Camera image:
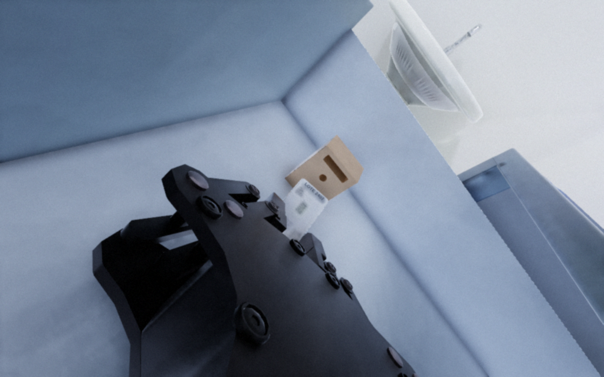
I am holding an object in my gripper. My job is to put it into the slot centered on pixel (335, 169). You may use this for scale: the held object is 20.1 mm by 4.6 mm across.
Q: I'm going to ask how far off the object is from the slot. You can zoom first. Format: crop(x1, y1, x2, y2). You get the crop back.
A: crop(280, 140, 380, 240)
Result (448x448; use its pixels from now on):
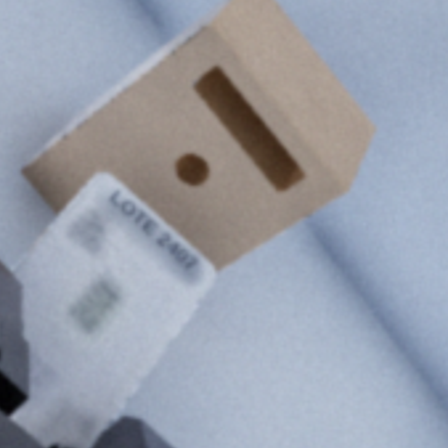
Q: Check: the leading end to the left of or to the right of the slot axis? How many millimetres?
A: left, 5 mm
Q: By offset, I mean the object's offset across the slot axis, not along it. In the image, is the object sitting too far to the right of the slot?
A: No
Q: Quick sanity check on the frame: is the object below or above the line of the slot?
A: Below
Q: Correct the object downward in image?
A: No
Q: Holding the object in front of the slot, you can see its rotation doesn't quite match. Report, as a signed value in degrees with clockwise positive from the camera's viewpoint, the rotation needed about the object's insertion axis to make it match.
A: +10.0 degrees
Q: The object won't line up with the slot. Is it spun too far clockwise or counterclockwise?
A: It's spun 10.0° too far counterclockwise.
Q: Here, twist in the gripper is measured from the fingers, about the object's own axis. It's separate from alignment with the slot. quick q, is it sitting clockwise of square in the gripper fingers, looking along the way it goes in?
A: no
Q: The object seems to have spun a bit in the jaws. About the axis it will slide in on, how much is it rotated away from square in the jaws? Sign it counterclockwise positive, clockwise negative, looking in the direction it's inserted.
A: 11.5°
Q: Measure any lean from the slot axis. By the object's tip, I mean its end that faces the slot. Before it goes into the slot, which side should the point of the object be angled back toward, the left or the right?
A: It should be angled back toward the left.
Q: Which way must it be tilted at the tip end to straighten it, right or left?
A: left
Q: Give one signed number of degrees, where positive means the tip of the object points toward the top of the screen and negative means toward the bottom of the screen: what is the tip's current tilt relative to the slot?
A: 17.9
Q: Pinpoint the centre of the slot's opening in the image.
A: [248, 130]
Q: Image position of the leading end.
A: [156, 225]
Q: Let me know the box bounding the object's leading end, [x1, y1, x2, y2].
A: [90, 165, 223, 284]
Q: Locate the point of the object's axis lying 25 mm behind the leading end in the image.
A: [43, 364]
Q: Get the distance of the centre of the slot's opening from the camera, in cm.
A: 17.4 cm
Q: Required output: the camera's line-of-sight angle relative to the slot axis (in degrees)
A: 26.6°
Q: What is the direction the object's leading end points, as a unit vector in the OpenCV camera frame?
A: [0.55, -0.64, 0.55]
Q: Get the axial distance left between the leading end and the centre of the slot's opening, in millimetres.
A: 28 mm
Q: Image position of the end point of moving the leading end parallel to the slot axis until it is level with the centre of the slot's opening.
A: [217, 141]
